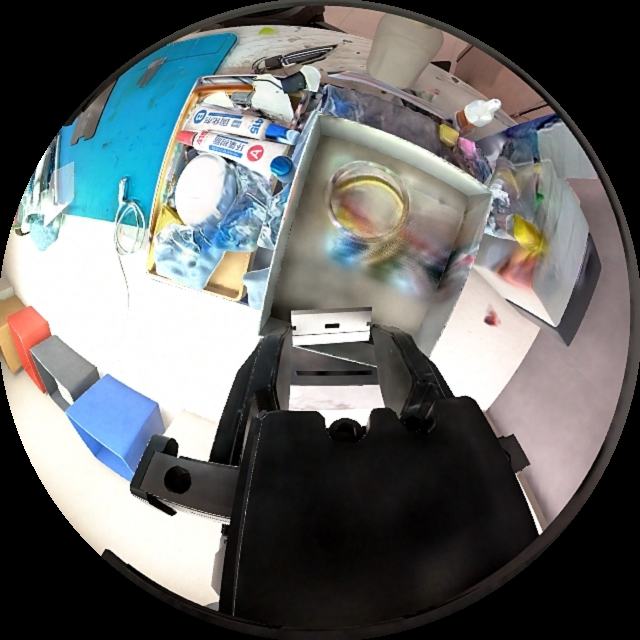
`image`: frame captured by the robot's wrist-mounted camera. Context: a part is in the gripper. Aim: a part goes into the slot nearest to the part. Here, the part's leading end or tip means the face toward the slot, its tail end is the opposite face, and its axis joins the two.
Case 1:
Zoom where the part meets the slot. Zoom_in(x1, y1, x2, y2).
zoom_in(260, 290, 410, 440)
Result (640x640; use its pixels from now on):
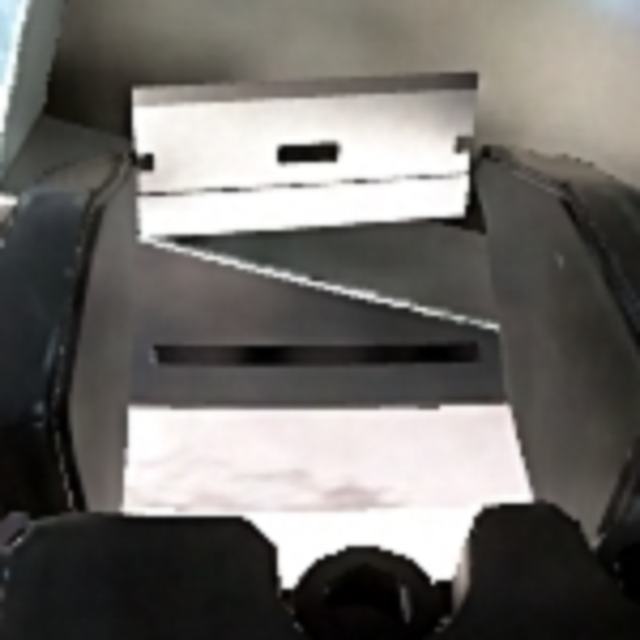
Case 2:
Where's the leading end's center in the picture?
[305, 226]
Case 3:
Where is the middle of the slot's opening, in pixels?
[318, 355]
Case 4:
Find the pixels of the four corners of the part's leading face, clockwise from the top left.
[140, 234], [461, 211], [463, 216], [141, 239]
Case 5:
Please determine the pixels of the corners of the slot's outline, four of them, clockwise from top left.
[154, 344], [478, 342], [484, 362], [150, 364]
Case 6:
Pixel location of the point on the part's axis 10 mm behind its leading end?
[308, 153]
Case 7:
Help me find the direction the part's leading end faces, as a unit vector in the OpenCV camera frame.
[0.00, 0.87, 0.49]
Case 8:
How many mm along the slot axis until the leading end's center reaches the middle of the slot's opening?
17.8 mm
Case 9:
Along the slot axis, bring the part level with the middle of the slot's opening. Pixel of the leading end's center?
[301, 346]
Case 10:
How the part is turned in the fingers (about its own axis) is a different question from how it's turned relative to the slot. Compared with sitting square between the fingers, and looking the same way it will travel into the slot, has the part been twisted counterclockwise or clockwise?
counterclockwise
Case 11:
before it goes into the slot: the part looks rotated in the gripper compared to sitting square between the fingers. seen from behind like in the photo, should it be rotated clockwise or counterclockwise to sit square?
clockwise
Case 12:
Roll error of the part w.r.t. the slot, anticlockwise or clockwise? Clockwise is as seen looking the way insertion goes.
Anticlockwise
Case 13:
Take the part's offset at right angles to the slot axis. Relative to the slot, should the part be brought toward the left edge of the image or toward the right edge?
It should be brought toward the right edge.
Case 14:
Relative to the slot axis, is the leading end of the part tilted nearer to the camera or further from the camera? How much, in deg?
5 degrees further
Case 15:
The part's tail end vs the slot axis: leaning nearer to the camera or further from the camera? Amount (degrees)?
5 degrees nearer
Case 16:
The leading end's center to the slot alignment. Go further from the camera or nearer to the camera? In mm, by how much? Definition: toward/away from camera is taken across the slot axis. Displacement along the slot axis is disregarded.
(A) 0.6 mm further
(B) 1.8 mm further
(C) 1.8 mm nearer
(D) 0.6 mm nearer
C
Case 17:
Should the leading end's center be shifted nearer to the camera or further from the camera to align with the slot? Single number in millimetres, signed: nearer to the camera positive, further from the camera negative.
+1.8
